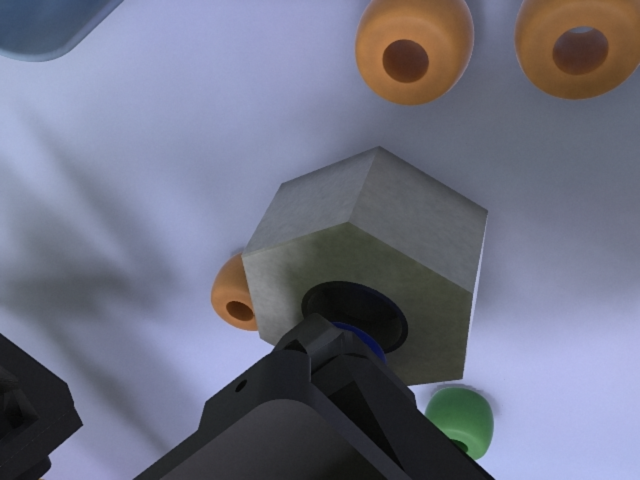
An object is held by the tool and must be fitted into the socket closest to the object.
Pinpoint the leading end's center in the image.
[351, 346]
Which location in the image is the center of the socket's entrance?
[353, 320]
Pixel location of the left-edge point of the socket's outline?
[307, 303]
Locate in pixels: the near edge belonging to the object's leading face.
[358, 325]
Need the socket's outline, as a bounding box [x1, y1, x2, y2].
[307, 285, 401, 351]
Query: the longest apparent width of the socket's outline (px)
98 px
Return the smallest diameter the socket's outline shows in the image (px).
60 px
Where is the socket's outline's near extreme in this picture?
[363, 289]
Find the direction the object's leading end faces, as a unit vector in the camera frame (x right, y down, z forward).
[0.45, -0.65, 0.61]
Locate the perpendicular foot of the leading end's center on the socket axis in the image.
[351, 324]
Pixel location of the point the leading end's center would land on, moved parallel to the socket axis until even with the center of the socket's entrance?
[353, 341]
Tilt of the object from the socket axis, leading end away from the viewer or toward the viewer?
toward
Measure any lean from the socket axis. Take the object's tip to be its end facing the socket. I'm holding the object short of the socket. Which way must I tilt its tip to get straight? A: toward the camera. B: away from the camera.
B
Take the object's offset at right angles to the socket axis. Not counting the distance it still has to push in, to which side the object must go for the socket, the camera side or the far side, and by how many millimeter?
To the camera side, 10.3 mm.
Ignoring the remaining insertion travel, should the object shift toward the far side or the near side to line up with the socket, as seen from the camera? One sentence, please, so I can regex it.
It should shift toward the near side.
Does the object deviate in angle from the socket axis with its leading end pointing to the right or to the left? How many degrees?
right, 9°
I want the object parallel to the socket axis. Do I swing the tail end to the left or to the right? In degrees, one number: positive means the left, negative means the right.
-9
